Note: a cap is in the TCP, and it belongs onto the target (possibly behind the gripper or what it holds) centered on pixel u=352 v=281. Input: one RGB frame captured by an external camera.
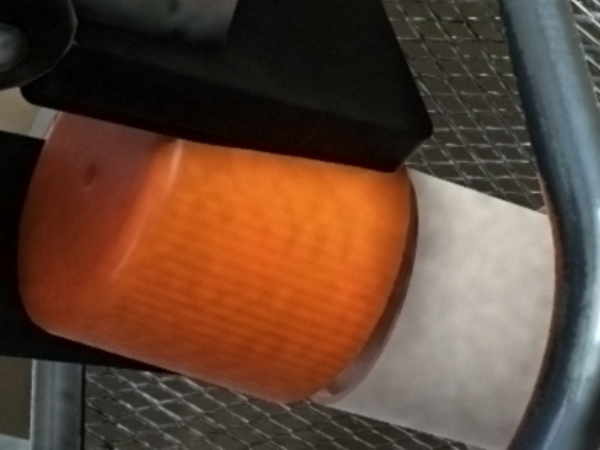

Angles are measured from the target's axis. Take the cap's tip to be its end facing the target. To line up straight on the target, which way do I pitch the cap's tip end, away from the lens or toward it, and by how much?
Toward the lens, 7°

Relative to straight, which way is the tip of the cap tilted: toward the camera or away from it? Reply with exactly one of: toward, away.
away

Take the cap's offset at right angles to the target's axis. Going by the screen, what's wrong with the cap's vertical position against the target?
It's high

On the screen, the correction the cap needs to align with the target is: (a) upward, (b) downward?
(b) downward

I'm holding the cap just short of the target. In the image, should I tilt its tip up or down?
Up

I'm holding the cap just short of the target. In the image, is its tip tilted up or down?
Down

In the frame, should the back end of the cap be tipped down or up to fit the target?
down
